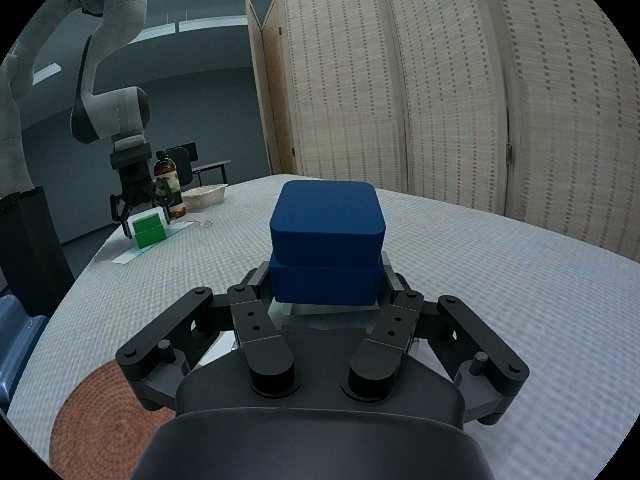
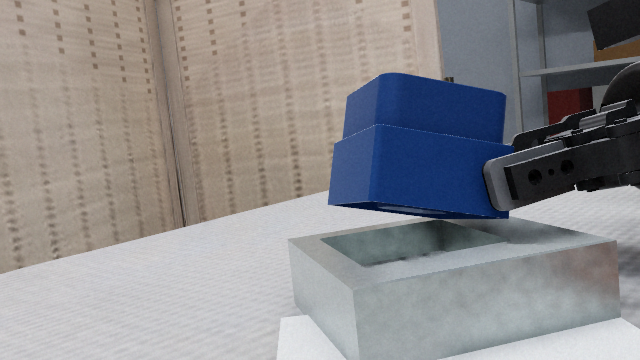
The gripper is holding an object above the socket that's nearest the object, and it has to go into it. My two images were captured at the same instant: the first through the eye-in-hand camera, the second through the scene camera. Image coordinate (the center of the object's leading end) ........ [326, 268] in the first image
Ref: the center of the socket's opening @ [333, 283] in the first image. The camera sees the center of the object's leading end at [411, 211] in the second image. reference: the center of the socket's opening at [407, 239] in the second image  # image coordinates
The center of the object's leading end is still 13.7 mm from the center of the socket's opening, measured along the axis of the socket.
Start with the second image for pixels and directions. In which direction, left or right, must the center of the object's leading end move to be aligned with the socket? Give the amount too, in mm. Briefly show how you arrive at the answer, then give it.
Bottom at [411, 211], socket at [407, 239]
Gap along the axis ≈ 13.7 mm
Pushed straight in, it lands at [413, 240]
Its miss has a component of 6.5 px right
Scale that way ≈ 2.16 px/mm
Offset = 6.5 / 2.16 = 3.0 mm
Answer: 3.0 mm left

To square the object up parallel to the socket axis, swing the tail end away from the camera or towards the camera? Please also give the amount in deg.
13 deg towards

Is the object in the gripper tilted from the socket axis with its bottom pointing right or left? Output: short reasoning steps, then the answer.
Bottom at [411, 211]
50 mm back along its center line: [421, 105]
If it were straight, that would be at [401, 102]
The difference has a component of 20.3 px right
At about 2.19 px/mm, that's 20.3 / 2.19 = 9.3 mm
Its tail end leans asin(9.3 / 50) = 11° that way, so its bottom points left
Answer: Left

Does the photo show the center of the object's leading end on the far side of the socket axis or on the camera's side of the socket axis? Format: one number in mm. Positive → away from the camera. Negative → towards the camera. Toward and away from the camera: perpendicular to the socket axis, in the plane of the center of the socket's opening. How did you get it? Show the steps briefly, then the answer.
The second image: bottom at [411, 211], socket at [407, 239]
The first image: bottom at [326, 268], socket at [333, 283]
Let g be the gap along the axis, d the offset away from the second image's camera, and s the offset to the right in the second image
s ≈ 3.0 mm
In the second image it looks 12.8 mm out along the axis: 0.98 g + 0.21 d = 12.8
In the first image it looks -3.9 mm across the axis (right is positive): 0.89 d - 0.45 s = -3.9
Solving: g = 13.7 mm, d = -2.9 mm
Answer: -2.9

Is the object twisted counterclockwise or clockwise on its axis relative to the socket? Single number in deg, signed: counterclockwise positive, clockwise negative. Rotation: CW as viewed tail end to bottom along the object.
0
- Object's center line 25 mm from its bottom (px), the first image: [327, 241]
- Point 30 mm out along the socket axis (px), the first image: [329, 246]
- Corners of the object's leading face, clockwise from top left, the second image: [326, 204], [370, 200], [511, 219], [441, 219]
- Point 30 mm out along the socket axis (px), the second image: [401, 176]
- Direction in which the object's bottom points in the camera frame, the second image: [-0.11, 0.99, -0.10]
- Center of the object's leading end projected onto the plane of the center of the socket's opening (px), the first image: [328, 284]

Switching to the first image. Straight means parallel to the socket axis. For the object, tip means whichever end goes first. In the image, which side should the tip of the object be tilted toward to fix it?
Right

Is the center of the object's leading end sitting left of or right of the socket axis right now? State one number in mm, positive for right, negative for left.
-3.9
